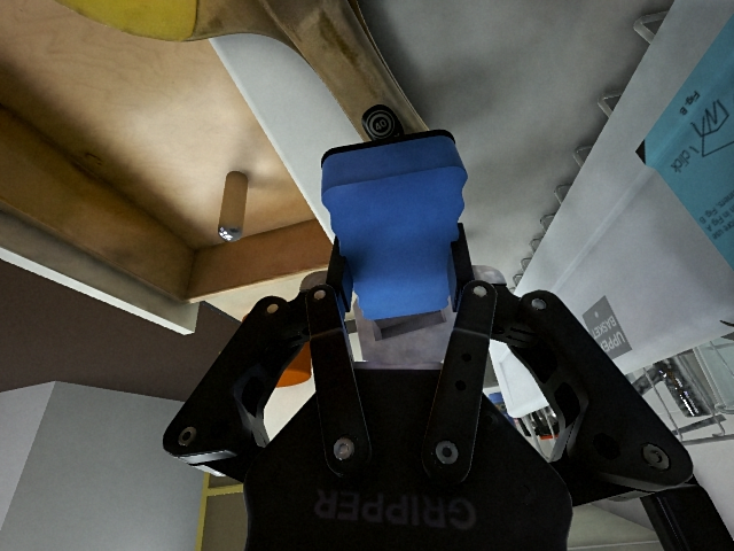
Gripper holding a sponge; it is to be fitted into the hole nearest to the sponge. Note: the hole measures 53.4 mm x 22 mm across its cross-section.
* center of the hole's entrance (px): (406, 317)
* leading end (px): (403, 300)
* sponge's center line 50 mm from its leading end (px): (399, 252)
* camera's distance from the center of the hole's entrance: 23.4 cm
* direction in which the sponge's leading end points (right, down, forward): [0.15, 0.55, 0.82]
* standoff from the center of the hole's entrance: 34.8 mm
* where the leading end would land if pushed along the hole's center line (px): (411, 319)
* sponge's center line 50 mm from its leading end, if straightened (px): (387, 261)

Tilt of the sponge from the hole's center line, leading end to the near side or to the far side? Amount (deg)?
near side, 3°

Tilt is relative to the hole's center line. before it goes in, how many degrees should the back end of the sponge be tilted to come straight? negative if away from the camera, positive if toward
+3°

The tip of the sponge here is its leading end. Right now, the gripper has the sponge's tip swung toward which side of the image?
Left

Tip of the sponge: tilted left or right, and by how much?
Left by 8°

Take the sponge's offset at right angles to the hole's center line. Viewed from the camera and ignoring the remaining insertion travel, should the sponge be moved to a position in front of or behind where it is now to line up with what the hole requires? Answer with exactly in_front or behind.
behind

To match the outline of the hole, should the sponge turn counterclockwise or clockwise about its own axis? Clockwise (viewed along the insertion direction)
counterclockwise

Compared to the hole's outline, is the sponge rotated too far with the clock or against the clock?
with

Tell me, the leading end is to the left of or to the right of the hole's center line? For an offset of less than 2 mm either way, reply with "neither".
right

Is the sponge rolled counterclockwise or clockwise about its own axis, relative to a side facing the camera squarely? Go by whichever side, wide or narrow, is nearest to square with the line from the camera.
counterclockwise
